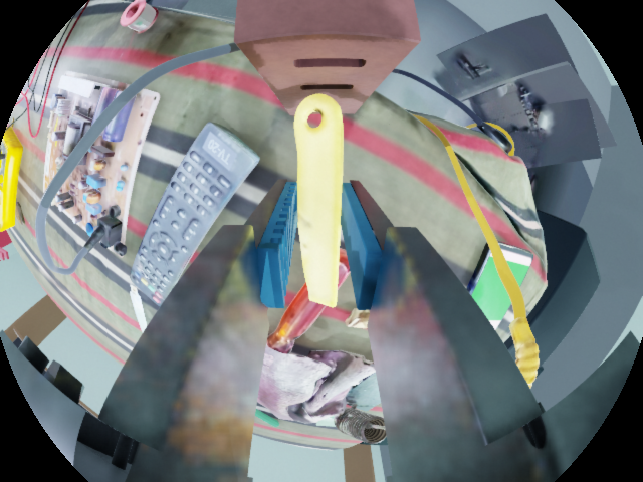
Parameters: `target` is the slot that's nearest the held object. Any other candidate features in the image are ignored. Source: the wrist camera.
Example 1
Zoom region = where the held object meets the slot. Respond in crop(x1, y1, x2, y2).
crop(190, 20, 430, 260)
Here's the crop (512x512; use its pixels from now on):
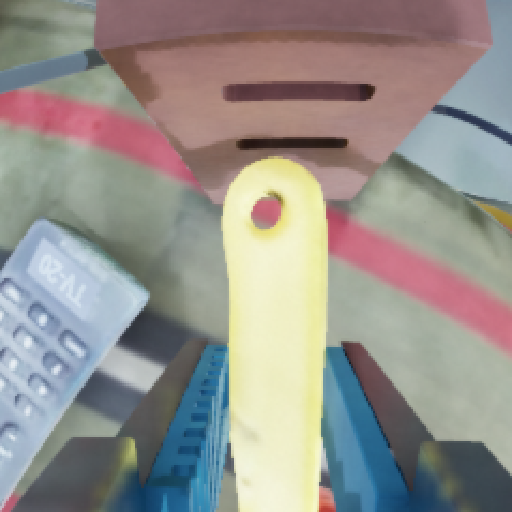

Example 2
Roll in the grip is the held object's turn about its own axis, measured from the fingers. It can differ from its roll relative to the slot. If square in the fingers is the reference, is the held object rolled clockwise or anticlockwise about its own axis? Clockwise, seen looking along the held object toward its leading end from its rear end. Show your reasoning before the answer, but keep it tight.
Across its leading end, its midline runs from [247, 162] to [298, 156]
Square in the fingers, that would run from [244, 159] to [300, 158]
So it's rolled about 22° anticlockwise
Answer: Anticlockwise

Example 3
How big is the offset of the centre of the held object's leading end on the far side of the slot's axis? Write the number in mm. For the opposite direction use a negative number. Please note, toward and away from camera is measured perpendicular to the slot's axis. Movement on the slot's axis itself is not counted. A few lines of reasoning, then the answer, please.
Leading end at [272, 158], slot at [292, 142]
Gap along the axis ≈ 5.5 mm
Pushed straight in, it lands at [271, 130]
Its miss has a component of 12.8 px nearer to the camera
Scale that way ≈ 1.59 px/mm
Offset = 12.8 / 1.59 = 8.1 mm
Answer: -8.1

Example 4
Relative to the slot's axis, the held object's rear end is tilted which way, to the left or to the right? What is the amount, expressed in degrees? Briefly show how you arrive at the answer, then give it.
Leading end at [272, 158]
50 mm back along its center line: [277, 432]
If it were straight, that would be at [281, 433]
The difference has a component of 3.8 px to the left
At about 5.4 px/mm, that's 3.8 / 5.4 = 0.7 mm
Its rear end leans asin(0.7 / 50) = 1° that way, so its leading end points to the right
Answer: Left, 1°

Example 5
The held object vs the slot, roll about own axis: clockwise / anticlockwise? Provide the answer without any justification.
Anticlockwise
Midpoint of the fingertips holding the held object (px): [273, 386]
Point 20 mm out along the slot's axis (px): [295, 241]
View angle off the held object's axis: 75°
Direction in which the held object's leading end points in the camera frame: [-0.02, -0.93, -0.37]
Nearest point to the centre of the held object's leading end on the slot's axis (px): [293, 169]
